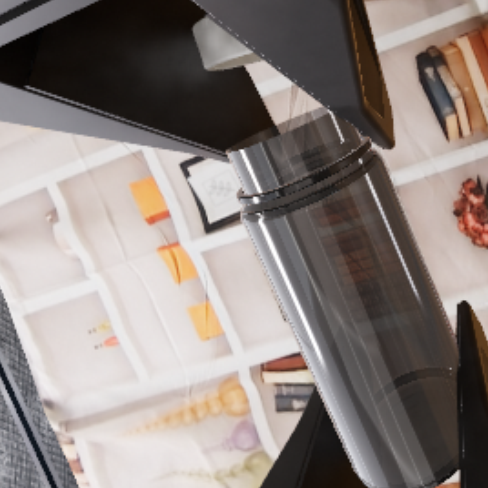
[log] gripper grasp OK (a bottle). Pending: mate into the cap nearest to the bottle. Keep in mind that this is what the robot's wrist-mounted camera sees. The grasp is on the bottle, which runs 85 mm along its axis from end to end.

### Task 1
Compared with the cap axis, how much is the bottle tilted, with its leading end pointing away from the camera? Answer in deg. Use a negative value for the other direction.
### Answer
-1
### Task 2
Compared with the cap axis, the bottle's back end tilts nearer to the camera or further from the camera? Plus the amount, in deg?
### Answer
further, 1°
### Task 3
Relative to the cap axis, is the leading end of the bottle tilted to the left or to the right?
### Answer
left
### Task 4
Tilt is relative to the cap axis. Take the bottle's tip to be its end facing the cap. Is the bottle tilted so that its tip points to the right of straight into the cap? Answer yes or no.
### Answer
no
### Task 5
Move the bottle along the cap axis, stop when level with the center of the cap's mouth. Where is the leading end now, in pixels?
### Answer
(264, 51)
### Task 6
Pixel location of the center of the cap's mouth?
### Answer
(275, 52)
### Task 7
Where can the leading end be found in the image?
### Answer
(287, 125)
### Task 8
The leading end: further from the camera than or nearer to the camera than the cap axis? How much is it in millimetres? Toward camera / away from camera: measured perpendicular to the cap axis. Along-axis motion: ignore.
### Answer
Can't tell exactly from this view: probably between 25 mm nearer and 2 mm nearer. A closer look or another angle would help.
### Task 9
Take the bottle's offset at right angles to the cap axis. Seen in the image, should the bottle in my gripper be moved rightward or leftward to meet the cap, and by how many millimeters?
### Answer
Rightward, 3 mm
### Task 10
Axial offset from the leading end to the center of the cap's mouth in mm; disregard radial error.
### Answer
18 mm
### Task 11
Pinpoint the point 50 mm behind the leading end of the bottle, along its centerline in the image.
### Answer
(366, 308)
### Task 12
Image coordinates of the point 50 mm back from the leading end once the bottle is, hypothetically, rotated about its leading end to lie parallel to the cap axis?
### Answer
(346, 318)
